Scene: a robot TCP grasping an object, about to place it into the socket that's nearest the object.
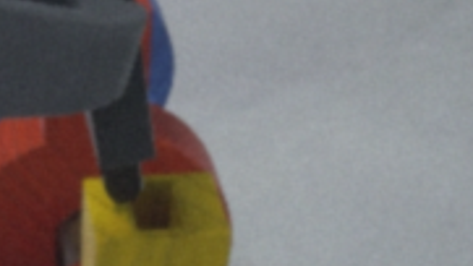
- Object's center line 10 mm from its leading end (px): (113, 130)
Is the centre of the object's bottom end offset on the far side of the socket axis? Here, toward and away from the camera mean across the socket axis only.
Yes
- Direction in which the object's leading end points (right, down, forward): [0.14, 0.81, 0.58]
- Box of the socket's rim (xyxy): [124, 181, 188, 228]
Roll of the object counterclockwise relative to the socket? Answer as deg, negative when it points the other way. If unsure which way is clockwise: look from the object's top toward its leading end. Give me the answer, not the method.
1
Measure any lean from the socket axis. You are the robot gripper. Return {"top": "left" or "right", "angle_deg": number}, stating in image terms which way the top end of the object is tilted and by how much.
{"top": "left", "angle_deg": 9}
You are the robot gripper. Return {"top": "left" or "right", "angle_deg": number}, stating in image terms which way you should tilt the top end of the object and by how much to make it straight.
{"top": "right", "angle_deg": 9}
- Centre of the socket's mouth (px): (155, 204)
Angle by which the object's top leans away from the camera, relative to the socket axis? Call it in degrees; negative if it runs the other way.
-2
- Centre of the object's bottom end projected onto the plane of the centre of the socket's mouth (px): (122, 198)
